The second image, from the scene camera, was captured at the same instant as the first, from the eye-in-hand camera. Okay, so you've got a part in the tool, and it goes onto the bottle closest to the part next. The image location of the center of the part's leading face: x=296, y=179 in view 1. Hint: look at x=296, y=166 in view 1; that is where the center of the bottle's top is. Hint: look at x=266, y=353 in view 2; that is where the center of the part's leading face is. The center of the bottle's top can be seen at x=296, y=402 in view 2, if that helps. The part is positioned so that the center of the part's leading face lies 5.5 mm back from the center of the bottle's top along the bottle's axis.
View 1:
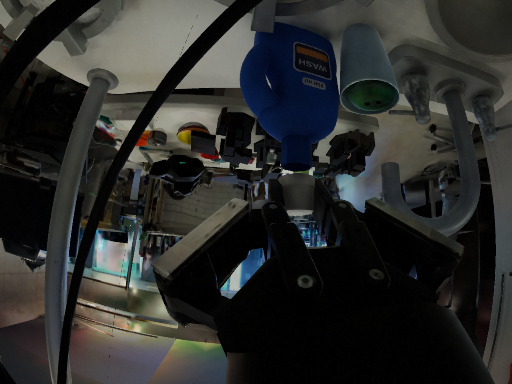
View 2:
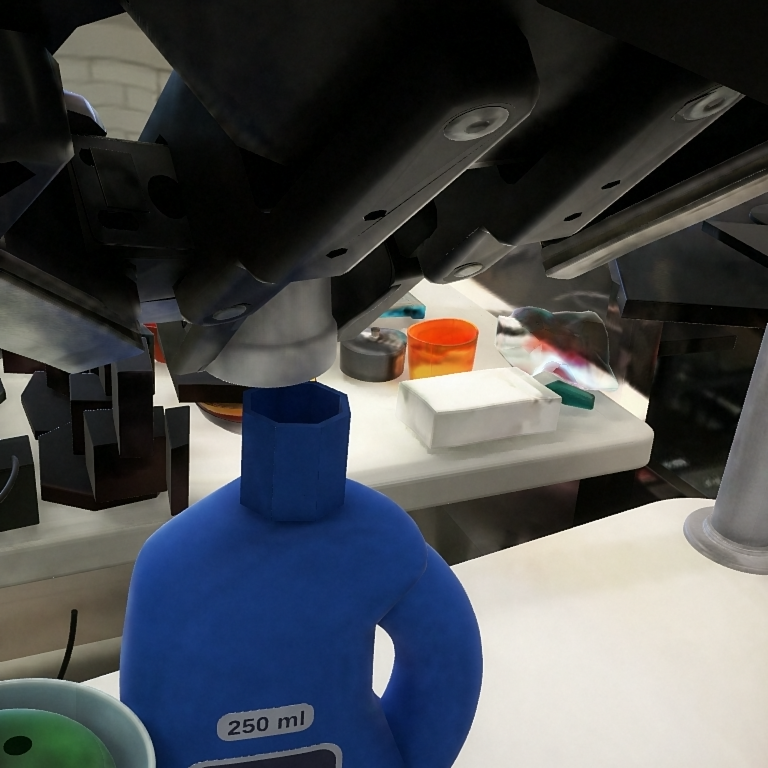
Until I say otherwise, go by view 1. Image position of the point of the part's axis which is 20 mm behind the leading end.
x=297, y=208
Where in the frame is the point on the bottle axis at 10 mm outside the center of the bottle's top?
x=295, y=181
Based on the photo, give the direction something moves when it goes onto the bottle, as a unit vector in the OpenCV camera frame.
[0.07, -0.97, 0.23]
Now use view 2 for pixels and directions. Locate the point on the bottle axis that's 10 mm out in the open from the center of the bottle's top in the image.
x=299, y=350
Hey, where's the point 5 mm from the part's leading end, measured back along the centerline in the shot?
x=266, y=328
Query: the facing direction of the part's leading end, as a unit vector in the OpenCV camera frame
[-0.06, 0.86, 0.50]
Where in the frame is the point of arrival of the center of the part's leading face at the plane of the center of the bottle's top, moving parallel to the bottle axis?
x=265, y=381
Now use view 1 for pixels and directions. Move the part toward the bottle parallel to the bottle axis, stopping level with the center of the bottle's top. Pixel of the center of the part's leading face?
x=296, y=171
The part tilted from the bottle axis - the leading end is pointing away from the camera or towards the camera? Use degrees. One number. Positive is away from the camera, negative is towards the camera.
3
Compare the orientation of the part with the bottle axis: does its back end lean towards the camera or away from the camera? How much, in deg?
towards, 3°
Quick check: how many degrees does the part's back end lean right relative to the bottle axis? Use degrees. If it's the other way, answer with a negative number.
4
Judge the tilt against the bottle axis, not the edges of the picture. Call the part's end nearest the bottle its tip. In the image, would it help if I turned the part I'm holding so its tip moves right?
Yes
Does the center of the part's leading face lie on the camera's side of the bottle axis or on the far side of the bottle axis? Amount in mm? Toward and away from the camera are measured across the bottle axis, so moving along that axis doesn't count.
far side, 10 mm
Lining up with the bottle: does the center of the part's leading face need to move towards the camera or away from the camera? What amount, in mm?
towards, 10 mm
